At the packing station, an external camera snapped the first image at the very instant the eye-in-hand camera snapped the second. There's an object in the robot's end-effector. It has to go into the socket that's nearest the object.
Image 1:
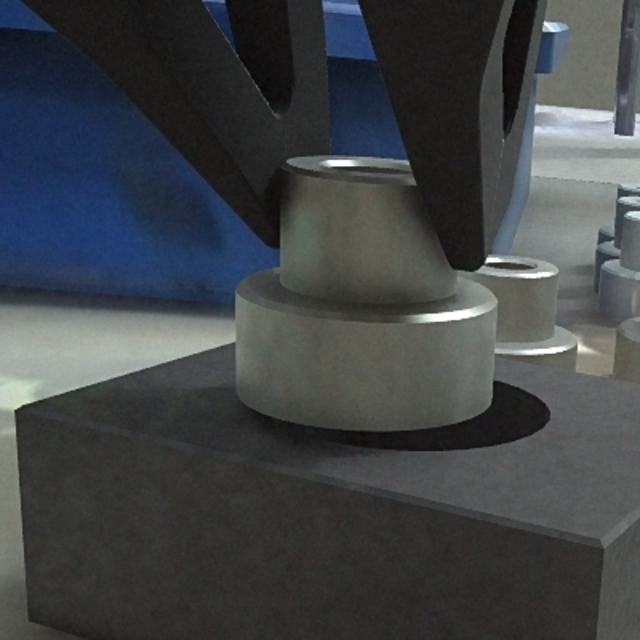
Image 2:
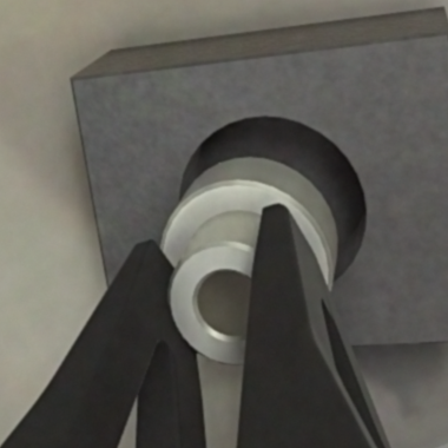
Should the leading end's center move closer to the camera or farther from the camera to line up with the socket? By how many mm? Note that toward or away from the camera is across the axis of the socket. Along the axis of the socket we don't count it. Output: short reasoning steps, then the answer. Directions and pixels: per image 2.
Image 2: leading end at (255, 236), socket at (270, 208)
Image 1: leading end at (366, 392), socket at (408, 405)
Let g be the gap along the axis, d the offset away from image 2's camera, and s the offset to the right in image 2
s ≈ -0.8 mm
In image 2 it looks 5.7 mm out along the axis: 0.39 g + 0.92 d + 0.01 s = 5.7
In image 1 it looks 1.3 mm out along the axis: 0.96 g - 0.15 d - 0.25 s = 1.3
Solving: g = 2.0 mm, d = 5.4 mm
Answer: 5.4 mm closer
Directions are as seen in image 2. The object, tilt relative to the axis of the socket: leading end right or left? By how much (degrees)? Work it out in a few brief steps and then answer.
Leading end at (255, 236)
20 mm back along its center line: (236, 287)
If it were straight, that would be at (236, 287)
The difference has a component of 0.1 px left
At about 6.41 px/mm, that's 0.1 / 6.41 = 0.0 mm
Its tail end leans asin(0.0 / 20) = 0° that way
Answer: 0°
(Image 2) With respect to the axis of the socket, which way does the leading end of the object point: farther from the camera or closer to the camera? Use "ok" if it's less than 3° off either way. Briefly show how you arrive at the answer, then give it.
Leading end at (255, 236)
20 mm back along its center line: (236, 287)
If it were straight, that would be at (236, 287)
The difference has a component of 0.1 px closer to the camera
At about 5.87 px/mm, that's 0.1 / 5.87 = 0.0 mm
Its tail end leans asin(0.0 / 20) = 0° that way
Answer: ok
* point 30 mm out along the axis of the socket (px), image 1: (418, 149)
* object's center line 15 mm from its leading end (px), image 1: (369, 265)
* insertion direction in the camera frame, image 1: [-0.08, 0.94, 0.32]
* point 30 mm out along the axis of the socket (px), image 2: (243, 283)
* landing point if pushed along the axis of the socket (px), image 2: (256, 232)
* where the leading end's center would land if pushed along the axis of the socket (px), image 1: (366, 408)
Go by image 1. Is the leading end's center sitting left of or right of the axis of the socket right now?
left
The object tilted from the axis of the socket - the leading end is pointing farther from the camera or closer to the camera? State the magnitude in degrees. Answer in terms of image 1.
0°
